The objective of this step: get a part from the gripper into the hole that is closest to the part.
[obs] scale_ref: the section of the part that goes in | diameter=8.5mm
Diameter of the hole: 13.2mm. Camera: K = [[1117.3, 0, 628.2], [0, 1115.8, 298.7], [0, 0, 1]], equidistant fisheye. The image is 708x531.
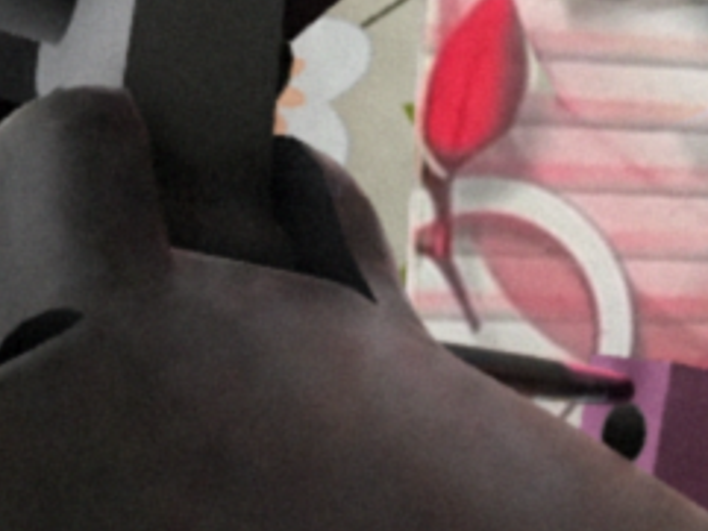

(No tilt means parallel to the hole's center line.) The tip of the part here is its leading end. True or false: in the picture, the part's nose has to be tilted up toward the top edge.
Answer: False
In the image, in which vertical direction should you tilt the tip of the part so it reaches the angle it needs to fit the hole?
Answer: Down
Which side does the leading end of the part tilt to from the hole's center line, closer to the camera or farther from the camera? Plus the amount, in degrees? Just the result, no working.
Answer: 4° farther
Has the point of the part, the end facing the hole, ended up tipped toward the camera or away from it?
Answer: Away from it
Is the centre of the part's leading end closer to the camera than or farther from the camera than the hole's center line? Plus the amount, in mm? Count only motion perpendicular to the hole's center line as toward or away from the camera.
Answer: 1 mm farther
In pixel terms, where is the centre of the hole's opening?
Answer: (623,434)
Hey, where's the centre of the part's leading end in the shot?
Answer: (626,390)
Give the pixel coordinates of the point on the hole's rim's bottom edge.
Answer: (618,464)
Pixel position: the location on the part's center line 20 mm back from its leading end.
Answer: (561,381)
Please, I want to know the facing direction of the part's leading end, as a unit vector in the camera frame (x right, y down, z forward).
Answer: [0.67, 0.15, 0.73]
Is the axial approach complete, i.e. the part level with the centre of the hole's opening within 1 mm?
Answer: yes
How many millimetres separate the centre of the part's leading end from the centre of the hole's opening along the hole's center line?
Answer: 1 mm
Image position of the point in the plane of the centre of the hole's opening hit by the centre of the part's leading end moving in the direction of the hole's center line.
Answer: (627,391)
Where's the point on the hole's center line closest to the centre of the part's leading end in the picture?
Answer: (621,434)
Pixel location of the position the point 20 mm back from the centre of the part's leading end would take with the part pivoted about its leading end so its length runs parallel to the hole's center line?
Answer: (557,377)
